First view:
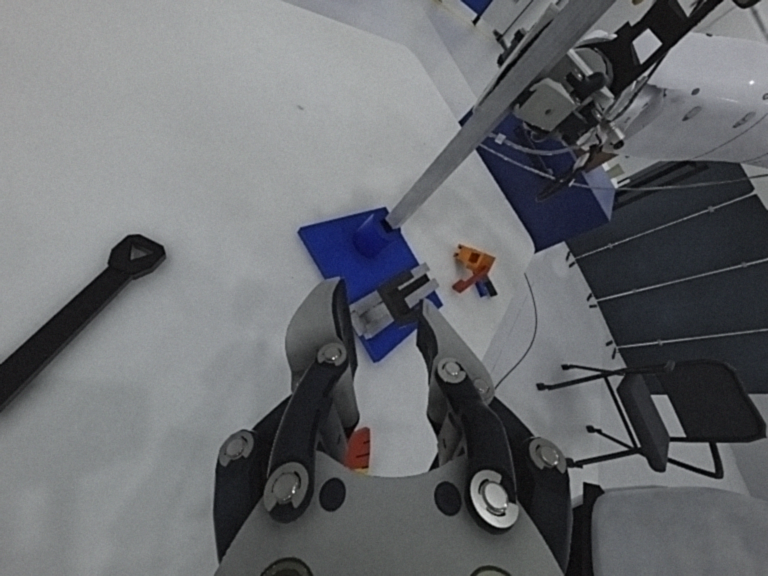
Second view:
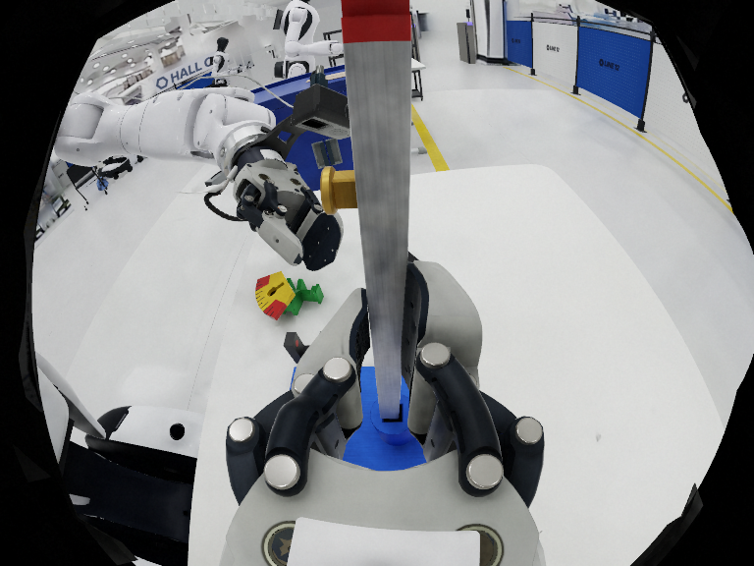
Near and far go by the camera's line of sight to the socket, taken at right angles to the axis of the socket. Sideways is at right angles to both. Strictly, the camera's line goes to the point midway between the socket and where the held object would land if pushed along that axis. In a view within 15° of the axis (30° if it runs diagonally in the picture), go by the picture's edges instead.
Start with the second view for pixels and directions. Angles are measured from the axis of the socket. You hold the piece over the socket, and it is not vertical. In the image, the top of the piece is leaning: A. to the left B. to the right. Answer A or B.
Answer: B
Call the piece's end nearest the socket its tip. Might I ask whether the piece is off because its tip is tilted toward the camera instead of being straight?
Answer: No
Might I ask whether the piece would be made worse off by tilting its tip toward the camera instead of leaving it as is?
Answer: No
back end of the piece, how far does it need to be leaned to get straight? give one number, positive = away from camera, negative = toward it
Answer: +4°
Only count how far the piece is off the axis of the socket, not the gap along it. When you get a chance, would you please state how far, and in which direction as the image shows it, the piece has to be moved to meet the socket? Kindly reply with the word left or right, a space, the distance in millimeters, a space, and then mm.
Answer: right 1.7 mm
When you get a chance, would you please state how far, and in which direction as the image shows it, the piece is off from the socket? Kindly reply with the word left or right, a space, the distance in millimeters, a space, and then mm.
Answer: left 1.7 mm
